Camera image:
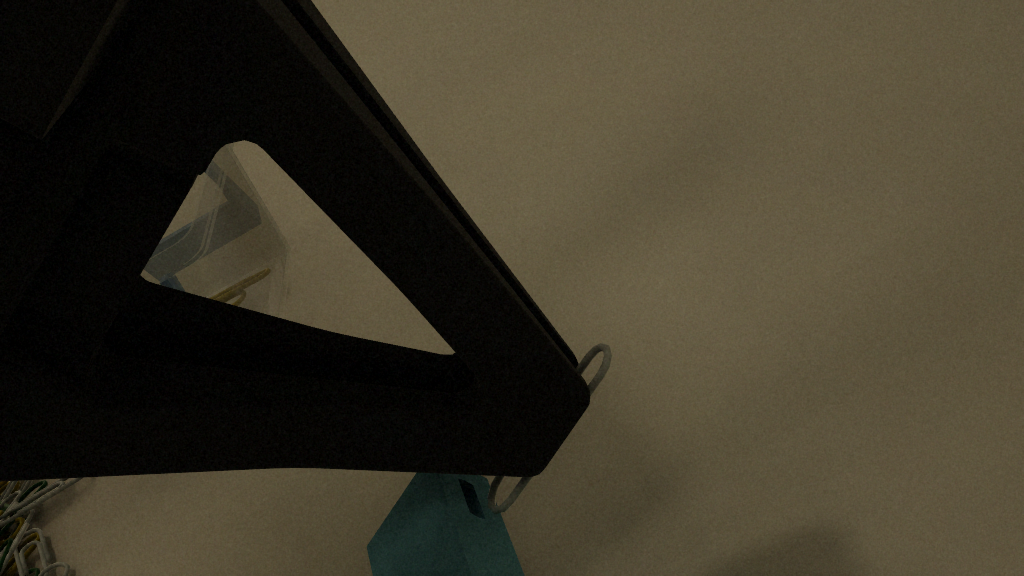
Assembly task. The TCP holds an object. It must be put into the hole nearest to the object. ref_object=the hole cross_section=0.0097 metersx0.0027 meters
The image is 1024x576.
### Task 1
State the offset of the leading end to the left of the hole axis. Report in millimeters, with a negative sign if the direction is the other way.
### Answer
-3.0

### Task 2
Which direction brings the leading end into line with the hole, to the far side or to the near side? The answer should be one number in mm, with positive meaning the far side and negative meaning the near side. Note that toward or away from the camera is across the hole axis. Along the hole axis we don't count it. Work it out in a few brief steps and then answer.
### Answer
Leading end at (489, 509), hole at (471, 498)
Gap along the axis ≈ 0.8 mm
Pushed straight in, it lands at (486, 514)
Its miss has a component of 4.1 px to the near side
Scale that way ≈ 2.61 px/mm
Offset = 4.1 / 2.61 = 1.6 mm
So: 1.6

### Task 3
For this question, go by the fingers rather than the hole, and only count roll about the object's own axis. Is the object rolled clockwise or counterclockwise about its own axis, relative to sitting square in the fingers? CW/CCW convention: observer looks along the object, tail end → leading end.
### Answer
counterclockwise

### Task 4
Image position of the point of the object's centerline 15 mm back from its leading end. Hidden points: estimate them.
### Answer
(549, 426)

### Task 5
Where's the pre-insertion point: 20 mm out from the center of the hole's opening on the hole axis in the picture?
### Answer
(549, 386)

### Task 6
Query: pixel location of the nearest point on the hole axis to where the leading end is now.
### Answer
(474, 494)

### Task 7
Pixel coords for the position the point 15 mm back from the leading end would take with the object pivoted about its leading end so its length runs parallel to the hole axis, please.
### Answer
(548, 425)
